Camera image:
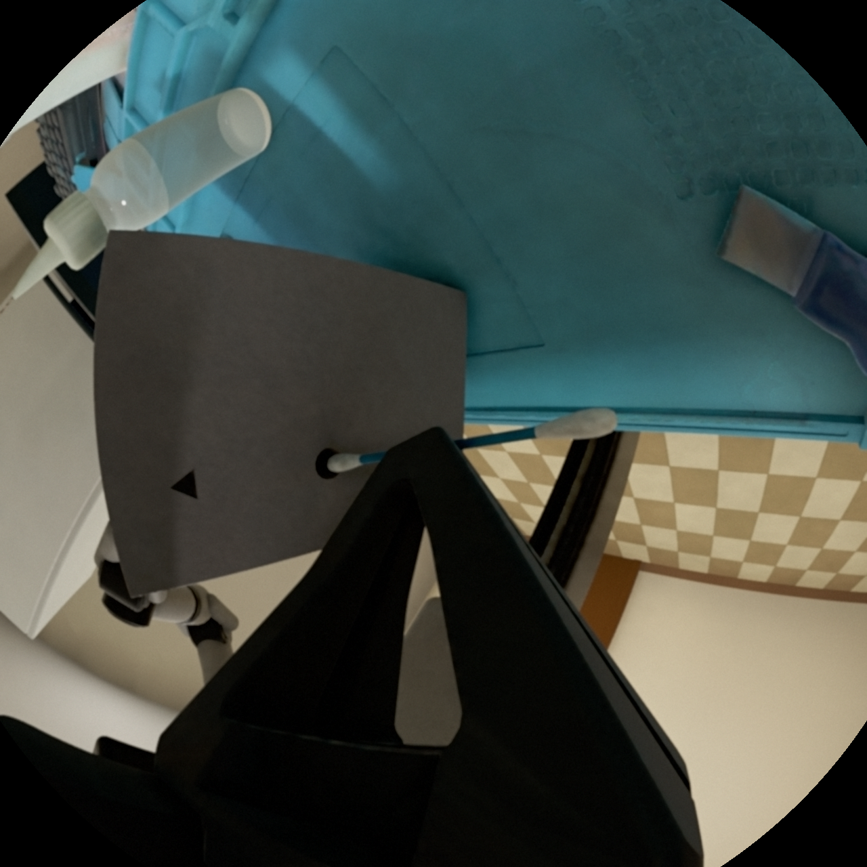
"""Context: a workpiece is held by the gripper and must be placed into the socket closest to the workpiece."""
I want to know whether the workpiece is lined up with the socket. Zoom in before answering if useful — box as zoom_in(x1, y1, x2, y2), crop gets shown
zoom_in(280, 420, 400, 540)
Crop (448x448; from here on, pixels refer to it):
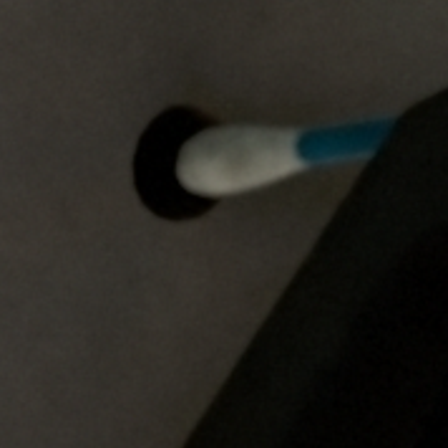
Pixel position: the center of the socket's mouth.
(184, 164)
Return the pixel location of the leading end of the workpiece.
(187, 165)
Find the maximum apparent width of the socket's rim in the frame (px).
120 px
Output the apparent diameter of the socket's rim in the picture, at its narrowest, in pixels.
100 px
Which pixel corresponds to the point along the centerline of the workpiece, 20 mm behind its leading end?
(360, 139)
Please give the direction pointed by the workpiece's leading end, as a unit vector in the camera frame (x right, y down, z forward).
[-0.78, 0.15, 0.61]
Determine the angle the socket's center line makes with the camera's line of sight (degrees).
32°
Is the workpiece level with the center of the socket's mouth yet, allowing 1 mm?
Yes
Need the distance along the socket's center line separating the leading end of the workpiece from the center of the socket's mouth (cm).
0.03 cm
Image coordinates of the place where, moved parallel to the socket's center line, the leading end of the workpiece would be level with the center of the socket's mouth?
(186, 165)
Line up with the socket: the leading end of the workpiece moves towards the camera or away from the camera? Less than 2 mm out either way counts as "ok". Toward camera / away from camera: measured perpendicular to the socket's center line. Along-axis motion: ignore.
ok
